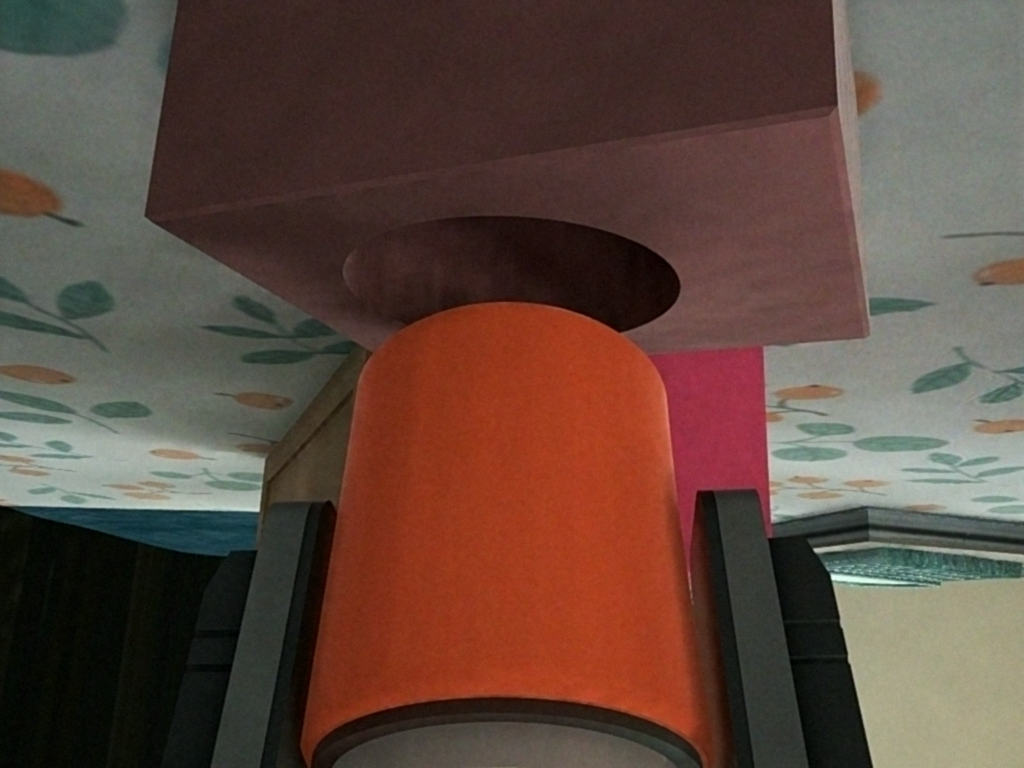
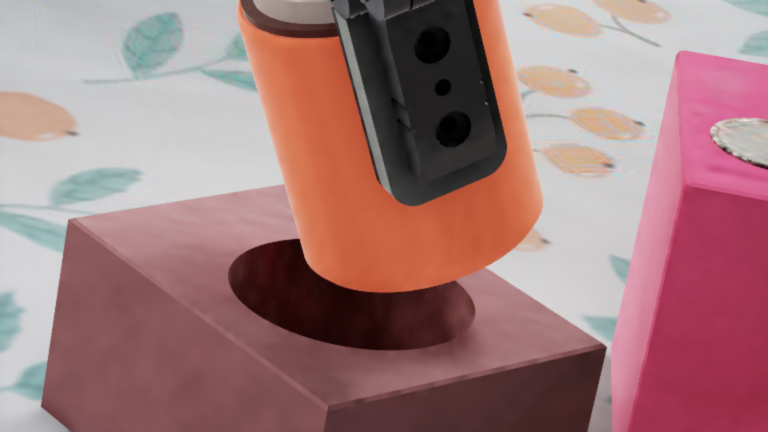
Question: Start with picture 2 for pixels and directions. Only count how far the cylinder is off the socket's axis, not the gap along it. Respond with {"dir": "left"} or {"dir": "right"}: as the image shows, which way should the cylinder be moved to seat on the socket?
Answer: {"dir": "left"}

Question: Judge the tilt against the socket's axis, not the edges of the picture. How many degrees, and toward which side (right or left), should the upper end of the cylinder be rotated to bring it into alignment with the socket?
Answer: 22° to the right

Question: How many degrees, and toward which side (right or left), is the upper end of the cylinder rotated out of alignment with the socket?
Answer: 22° to the left

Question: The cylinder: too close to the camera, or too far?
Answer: Too far

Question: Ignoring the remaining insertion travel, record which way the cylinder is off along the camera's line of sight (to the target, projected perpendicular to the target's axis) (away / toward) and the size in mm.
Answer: Away, 5 mm

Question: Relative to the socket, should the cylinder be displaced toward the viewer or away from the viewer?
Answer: Toward the viewer

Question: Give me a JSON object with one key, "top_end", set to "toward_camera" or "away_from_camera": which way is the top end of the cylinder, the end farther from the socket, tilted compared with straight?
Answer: {"top_end": "toward_camera"}

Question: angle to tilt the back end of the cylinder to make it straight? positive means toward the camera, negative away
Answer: -8°
